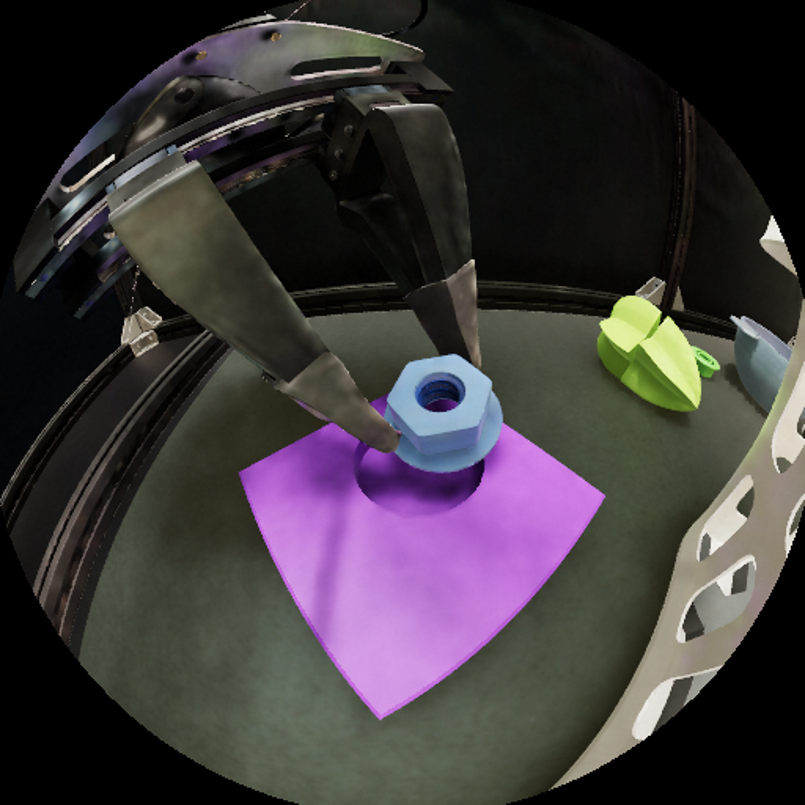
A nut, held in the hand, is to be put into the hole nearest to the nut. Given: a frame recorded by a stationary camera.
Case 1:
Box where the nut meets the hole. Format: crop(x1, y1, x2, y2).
crop(310, 300, 580, 570)
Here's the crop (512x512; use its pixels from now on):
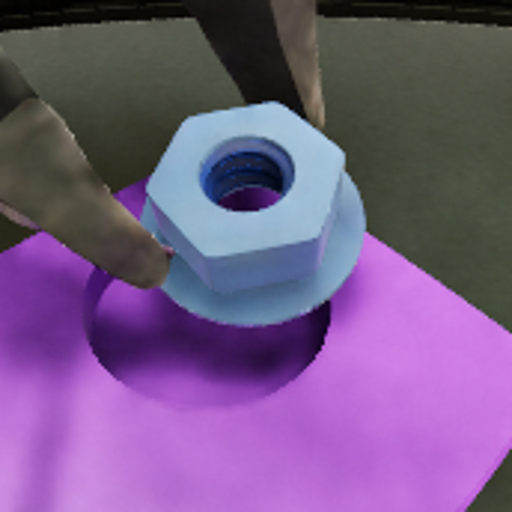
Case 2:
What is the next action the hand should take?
Tilt the nut's tail end 5.5° right and 13.2° to the far side, pivoting on its lower end. Move the nut 7 mm left and 7 mm to the near side. Then slide it straight in.
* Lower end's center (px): (251, 222)
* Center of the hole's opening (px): (206, 296)
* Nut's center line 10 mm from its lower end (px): (247, 182)
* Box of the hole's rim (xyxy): [81, 211, 331, 408]
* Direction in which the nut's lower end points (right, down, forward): [0.17, 0.59, 0.79]
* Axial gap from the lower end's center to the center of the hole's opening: 9 mm
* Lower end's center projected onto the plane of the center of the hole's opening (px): (249, 263)
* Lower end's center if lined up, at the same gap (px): (205, 256)
